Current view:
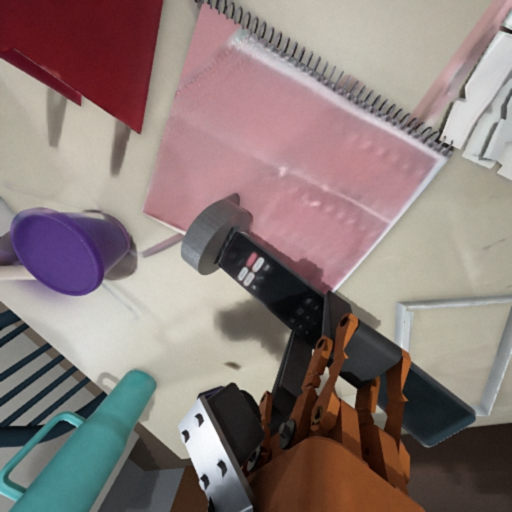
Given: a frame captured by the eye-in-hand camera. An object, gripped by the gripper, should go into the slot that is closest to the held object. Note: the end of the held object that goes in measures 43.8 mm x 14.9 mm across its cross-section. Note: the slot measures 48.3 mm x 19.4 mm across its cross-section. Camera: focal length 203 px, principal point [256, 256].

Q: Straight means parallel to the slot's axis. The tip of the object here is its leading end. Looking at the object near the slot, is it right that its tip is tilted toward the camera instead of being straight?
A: No

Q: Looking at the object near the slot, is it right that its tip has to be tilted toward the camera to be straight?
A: Yes

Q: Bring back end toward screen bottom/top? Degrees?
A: Toward screen top, 2°

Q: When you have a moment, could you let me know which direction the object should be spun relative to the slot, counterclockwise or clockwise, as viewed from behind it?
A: Counterclockwise

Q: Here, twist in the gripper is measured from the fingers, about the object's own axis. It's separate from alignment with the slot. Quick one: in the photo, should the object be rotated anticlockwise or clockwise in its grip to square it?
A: It should be rotated anticlockwise in its grip.

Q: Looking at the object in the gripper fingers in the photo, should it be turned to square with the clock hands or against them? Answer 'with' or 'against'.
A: against

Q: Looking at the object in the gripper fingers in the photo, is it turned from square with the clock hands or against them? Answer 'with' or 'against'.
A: with
